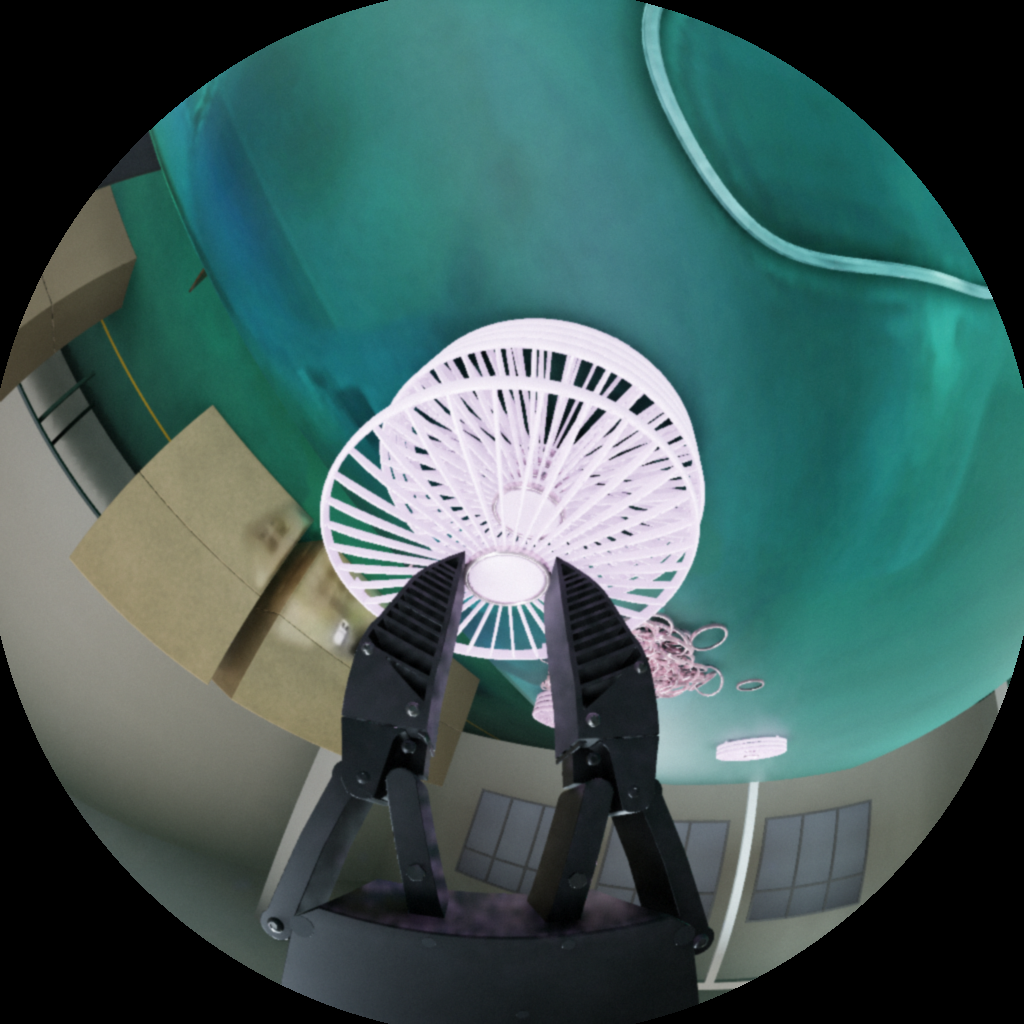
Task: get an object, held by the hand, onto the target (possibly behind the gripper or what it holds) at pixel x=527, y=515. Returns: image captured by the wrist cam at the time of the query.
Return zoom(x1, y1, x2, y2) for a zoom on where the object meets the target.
zoom(250, 250, 790, 790)
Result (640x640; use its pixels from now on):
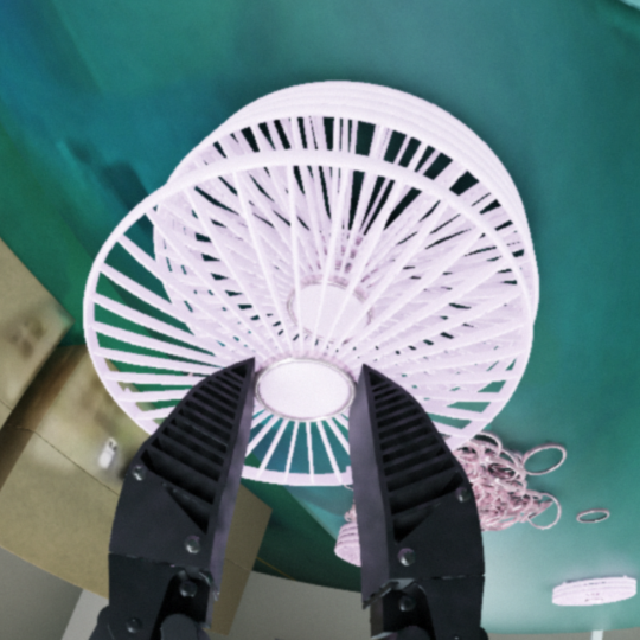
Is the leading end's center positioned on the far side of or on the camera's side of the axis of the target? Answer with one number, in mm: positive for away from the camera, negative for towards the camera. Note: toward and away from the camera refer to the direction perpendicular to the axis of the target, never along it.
2.4
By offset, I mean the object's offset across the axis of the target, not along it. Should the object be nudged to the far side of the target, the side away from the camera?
No
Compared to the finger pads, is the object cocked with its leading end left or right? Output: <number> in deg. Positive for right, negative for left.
0
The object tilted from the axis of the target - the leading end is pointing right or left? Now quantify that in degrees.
left, 12°
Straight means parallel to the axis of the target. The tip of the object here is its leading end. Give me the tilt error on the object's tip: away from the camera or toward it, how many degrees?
Away from the camera, 8°
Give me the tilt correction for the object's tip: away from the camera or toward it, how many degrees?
Toward the camera, 8°
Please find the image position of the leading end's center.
(305, 363)
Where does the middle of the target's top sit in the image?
(328, 315)
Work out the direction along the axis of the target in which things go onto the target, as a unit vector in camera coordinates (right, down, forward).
[0.26, -0.70, 0.67]
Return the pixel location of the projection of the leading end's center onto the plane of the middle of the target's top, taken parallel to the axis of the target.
(322, 317)
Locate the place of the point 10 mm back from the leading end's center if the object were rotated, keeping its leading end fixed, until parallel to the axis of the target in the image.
(297, 389)
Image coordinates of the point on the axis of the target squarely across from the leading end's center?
(313, 361)
